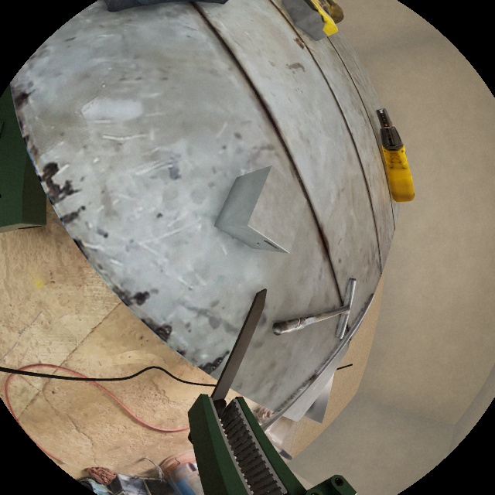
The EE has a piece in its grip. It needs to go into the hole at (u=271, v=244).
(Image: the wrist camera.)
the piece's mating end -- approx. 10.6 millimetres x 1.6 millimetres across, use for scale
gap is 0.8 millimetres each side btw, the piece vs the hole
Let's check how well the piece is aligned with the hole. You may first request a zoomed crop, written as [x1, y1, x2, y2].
[180, 190, 340, 350]
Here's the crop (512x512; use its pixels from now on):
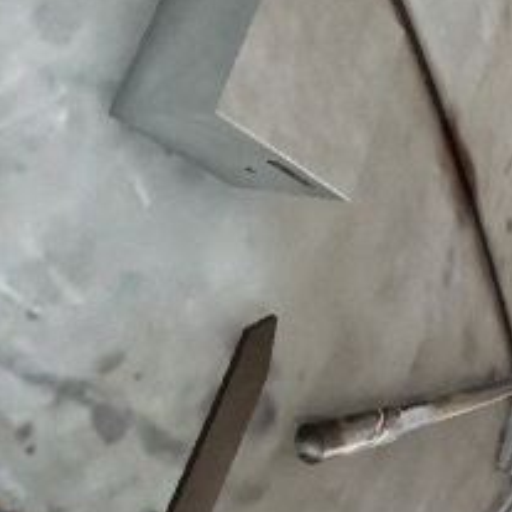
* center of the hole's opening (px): (292, 174)
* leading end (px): (272, 314)
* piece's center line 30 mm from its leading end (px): (208, 469)
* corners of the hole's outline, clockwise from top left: (265, 160), (277, 161), (317, 187), (305, 186)
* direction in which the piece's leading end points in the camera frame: [0.37, -0.91, 0.18]
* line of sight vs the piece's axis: 89 degrees
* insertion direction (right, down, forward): [0.36, -0.91, 0.19]
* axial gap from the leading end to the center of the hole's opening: 27.0 mm
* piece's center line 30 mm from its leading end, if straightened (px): (210, 470)
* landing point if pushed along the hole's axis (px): (323, 173)

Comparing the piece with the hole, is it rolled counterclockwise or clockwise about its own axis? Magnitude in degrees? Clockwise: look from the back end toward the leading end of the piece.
clockwise, 11 degrees

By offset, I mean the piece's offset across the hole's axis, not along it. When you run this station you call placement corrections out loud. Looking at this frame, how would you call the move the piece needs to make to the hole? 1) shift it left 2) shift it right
1

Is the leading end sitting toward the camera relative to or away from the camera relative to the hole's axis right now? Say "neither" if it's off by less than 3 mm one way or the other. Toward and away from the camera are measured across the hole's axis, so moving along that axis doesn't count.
toward

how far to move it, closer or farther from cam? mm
farther, 8.3 mm
